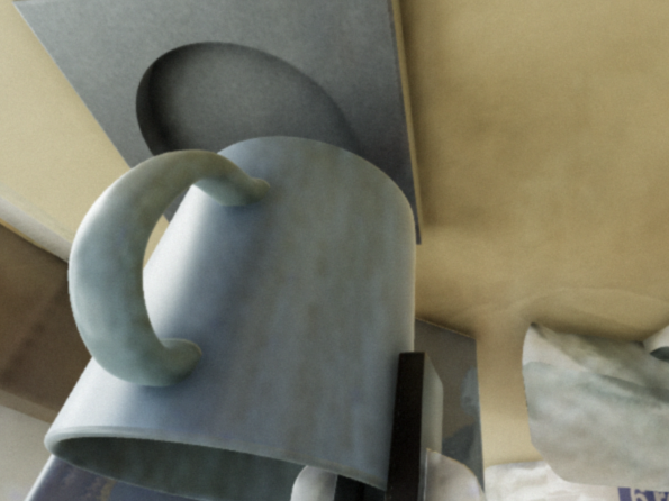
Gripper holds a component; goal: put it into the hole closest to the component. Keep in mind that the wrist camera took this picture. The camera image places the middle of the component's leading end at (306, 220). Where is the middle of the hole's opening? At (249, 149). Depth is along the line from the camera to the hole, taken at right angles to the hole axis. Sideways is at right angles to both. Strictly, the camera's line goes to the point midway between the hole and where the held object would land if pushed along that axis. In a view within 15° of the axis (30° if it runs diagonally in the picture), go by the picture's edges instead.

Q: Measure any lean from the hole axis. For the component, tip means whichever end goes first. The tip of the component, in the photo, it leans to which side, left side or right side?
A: left
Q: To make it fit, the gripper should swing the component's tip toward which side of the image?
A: Right
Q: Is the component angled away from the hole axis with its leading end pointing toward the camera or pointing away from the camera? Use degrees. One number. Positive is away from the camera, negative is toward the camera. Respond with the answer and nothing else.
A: -1.9
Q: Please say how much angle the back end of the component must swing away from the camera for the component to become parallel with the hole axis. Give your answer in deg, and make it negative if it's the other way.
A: -1.9
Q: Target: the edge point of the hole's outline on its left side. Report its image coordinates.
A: (135, 101)
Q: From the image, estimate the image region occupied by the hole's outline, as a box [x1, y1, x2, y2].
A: [135, 41, 357, 223]
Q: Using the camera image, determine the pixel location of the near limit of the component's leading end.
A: (344, 147)
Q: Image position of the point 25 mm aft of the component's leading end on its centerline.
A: (291, 277)
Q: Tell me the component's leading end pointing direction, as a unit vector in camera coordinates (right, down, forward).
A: [0.12, -0.81, 0.58]
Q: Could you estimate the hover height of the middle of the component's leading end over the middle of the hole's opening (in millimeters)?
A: 26.1
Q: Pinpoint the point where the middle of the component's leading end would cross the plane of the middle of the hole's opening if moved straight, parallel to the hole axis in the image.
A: (321, 171)
